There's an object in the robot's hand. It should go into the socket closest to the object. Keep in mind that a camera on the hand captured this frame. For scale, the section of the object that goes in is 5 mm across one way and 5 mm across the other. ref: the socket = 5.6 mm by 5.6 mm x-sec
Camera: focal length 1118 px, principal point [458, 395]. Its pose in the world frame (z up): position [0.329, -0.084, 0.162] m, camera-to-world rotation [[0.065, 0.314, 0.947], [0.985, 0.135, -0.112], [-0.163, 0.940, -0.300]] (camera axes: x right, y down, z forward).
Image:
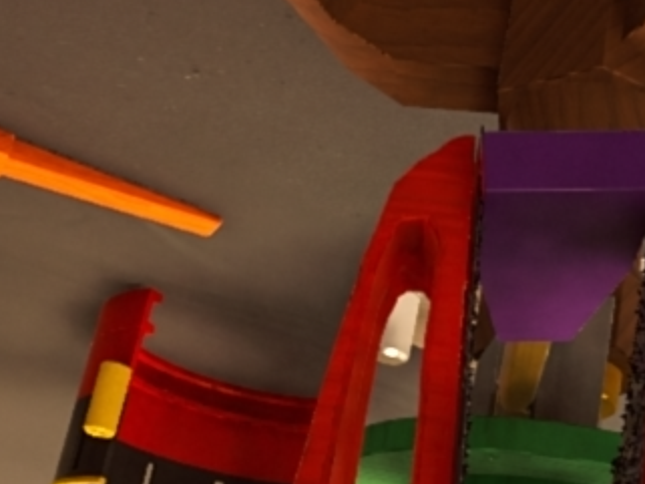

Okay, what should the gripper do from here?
Swing the object's back end 5° left and 2° away from the camera, pivoting on its leading end. Twist it 10° clockwise, as seen from its back end. Then push it straight in.
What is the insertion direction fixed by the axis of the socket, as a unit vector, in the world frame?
[1.00, 0.00, 0.00]
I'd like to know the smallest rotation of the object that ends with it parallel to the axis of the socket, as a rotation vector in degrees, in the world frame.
[0, -1, 5]
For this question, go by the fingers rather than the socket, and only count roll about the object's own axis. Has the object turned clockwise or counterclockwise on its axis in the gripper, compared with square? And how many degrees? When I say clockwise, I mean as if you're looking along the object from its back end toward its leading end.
Counterclockwise, 8°
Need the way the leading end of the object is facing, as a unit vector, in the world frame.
[1.00, -0.09, -0.02]
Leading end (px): [514, 397]
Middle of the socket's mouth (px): [512, 403]
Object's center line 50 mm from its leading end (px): [547, 267]
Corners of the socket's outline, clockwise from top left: [496, 382], [534, 387], [529, 423], [491, 418]
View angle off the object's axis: 17°
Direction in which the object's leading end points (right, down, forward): [-0.02, 0.28, 0.96]
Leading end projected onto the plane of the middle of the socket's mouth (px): [514, 404]
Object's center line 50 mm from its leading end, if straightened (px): [506, 253]
